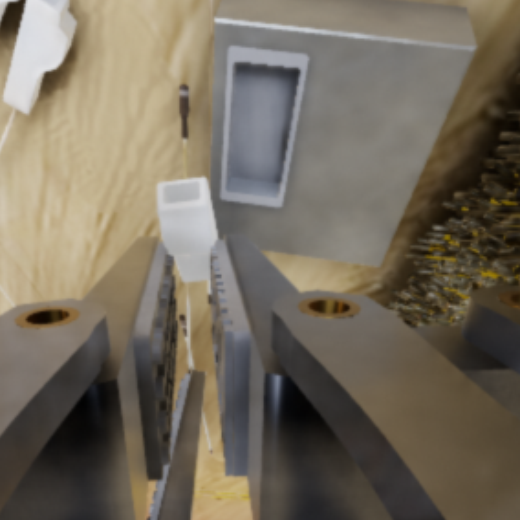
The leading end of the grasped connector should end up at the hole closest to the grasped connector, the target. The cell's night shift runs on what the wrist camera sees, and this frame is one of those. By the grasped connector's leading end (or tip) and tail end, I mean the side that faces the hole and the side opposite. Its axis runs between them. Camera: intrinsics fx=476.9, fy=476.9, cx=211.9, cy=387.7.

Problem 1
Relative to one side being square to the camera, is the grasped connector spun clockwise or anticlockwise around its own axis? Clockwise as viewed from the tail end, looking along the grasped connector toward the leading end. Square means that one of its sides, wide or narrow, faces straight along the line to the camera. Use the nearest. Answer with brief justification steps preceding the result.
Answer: Across its leading end, its midline runs from [170, 225] to [215, 220]
Square to the camera, that would run from [170, 223] to [215, 222]
So it's rolled about 8° anticlockwise
Answer: anticlockwise
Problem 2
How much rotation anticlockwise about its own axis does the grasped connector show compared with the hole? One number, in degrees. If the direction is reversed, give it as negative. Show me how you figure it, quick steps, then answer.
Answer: Across its leading end, its midline runs from [170, 225] to [215, 220]
Matched to the hole, that would run from [170, 223] to [215, 222]
So it's rolled about 8° anticlockwise
Answer: 8
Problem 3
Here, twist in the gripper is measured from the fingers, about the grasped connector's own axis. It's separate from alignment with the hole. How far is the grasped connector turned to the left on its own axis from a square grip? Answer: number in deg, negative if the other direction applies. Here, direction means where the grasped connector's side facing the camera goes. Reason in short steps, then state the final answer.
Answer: Across its leading end, its midline runs from [170, 225] to [215, 220]
Square in the fingers, that would run from [170, 223] to [215, 222]
So it's rolled about 8° to the left
Answer: 8
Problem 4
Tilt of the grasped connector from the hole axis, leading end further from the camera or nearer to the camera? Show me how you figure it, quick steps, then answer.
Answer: If it were straight, the grasped connector would be seen about 40° from end-on
It's seen about 52° from end-on
Its tail end leans 52 - 40 = 12° further from the camera, so its leading end points nearer to the camera
Answer: nearer
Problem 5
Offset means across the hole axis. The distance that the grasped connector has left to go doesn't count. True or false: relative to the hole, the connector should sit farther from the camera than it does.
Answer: False
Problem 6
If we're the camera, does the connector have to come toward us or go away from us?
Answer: toward us
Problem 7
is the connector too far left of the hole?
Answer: yes
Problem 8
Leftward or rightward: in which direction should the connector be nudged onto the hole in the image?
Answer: Rightward
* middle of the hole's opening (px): [258, 137]
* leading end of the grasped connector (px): [192, 222]
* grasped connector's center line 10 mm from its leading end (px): [194, 261]
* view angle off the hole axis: 30°
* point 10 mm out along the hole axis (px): [253, 162]
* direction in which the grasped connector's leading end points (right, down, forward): [-0.04, -0.94, 0.33]
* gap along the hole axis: 25.7 mm
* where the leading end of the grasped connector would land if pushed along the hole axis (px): [212, 155]
